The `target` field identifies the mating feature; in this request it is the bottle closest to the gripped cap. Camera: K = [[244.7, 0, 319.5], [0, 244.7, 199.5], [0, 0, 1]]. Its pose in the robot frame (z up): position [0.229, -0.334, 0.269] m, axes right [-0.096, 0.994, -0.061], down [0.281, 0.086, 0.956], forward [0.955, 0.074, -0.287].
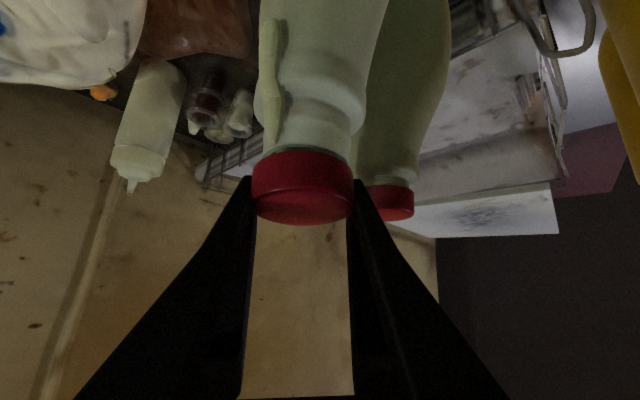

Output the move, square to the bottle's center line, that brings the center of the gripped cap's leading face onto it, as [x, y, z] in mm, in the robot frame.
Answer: [-1.8, -0.3, 0.0]
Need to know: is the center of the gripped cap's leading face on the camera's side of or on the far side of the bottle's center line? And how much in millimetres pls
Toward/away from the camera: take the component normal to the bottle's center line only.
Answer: far side, 1.8 mm
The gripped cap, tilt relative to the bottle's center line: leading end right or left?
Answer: left
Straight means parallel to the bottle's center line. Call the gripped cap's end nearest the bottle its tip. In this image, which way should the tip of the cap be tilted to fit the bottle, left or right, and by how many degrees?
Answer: Right, 3.0 degrees
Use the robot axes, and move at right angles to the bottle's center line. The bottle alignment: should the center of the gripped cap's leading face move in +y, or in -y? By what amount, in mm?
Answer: -y, 0.3 mm
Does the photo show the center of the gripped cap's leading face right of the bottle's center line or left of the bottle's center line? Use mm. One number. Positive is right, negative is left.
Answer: 0.3
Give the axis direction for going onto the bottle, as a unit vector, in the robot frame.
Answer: [0.00, 0.00, -1.00]
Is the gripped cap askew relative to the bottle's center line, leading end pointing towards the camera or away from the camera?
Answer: away
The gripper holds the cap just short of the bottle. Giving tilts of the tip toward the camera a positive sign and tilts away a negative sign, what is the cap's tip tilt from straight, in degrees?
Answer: -6.8°
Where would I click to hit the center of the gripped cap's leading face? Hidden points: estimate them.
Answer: [303, 178]
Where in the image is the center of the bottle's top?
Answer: [303, 165]
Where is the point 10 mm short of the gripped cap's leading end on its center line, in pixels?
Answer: [302, 202]
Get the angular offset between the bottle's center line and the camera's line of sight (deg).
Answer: 65.7°
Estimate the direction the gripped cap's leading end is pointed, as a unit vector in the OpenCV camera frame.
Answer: [0.00, -0.92, 0.39]
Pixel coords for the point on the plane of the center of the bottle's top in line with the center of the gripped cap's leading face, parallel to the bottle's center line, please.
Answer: [304, 167]
